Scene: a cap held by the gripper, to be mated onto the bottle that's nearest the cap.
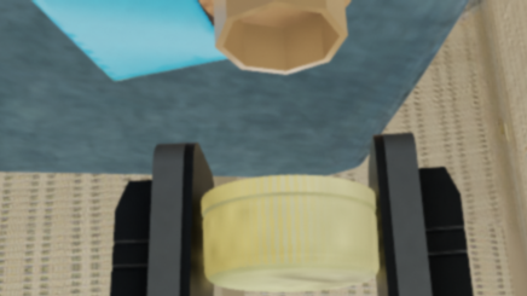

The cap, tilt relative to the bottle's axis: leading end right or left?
Right
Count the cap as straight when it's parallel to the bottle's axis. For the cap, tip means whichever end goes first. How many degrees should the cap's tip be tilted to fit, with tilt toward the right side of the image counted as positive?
-2°
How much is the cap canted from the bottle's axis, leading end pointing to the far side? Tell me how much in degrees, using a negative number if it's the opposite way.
-4
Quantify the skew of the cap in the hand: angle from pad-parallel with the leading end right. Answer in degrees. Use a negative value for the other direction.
1
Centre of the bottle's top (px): (281, 41)
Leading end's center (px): (289, 200)
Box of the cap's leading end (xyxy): [201, 174, 375, 220]
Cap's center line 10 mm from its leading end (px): (290, 256)
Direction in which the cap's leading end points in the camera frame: [-0.03, -0.97, 0.24]
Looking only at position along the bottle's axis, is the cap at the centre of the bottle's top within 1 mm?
No
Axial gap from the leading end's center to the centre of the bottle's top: 31.9 mm
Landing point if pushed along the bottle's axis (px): (279, 41)
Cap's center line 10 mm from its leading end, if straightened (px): (292, 255)
